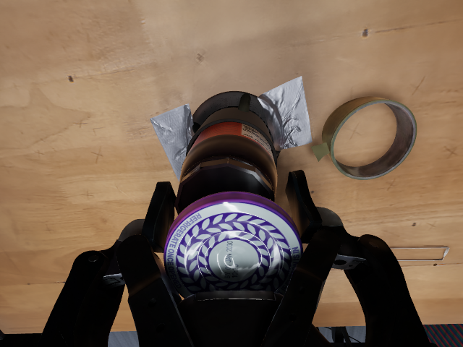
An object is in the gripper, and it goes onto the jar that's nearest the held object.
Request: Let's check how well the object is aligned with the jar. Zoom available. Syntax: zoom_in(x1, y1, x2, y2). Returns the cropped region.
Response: zoom_in(110, 117, 340, 347)
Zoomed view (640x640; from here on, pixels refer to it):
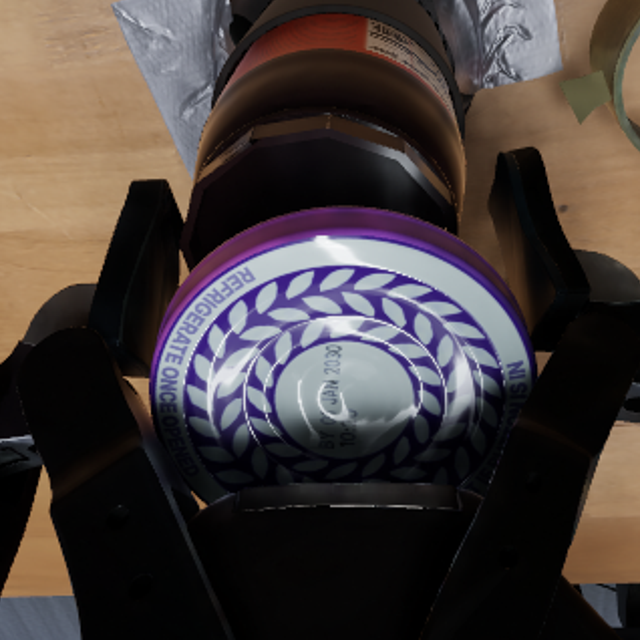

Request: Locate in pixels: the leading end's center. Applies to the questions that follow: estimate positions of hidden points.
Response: (343, 376)

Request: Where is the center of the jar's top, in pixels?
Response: (318, 256)

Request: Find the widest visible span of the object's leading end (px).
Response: 375 px

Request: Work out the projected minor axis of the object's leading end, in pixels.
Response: 313 px

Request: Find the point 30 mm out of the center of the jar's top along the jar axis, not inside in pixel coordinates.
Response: (304, 358)

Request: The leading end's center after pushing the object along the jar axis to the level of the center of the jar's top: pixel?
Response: (349, 281)

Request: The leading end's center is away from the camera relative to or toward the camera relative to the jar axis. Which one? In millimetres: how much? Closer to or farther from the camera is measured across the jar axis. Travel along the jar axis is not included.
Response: Away, 5.8 mm

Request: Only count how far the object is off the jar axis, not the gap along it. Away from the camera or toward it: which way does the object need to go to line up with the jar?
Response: toward

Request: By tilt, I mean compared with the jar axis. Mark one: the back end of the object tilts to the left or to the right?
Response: right

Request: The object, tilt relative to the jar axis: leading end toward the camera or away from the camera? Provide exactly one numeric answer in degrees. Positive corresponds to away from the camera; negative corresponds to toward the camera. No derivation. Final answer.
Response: 8

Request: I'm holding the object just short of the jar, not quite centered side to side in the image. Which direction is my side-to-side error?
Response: Rightward.

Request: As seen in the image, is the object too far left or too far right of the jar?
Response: Too far right
